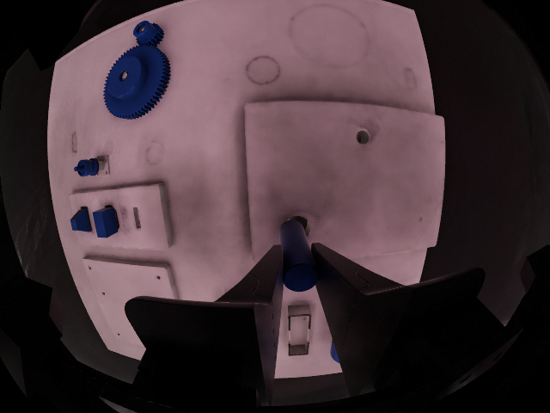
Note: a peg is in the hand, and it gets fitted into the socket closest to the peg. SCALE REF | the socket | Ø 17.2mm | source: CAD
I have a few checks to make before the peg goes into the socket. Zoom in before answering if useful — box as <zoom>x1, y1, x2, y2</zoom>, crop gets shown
<zoom>230, 190, 330, 290</zoom>
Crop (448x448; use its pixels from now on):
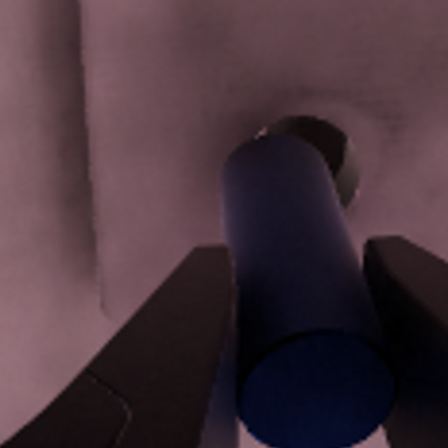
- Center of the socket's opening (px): [300, 173]
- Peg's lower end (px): [274, 183]
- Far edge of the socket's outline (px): [314, 227]
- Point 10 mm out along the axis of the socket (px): [308, 197]
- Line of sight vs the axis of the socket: 19 degrees
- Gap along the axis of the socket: 2 mm
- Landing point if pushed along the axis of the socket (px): [273, 178]
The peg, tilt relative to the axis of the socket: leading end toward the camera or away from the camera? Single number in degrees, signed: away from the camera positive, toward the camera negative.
-6
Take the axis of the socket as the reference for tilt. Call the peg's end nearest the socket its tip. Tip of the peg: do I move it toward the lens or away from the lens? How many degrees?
Away from the lens, 6°
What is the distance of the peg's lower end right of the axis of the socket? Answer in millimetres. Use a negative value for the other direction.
-4
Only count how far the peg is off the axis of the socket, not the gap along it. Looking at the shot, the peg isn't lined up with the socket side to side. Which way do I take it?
Right
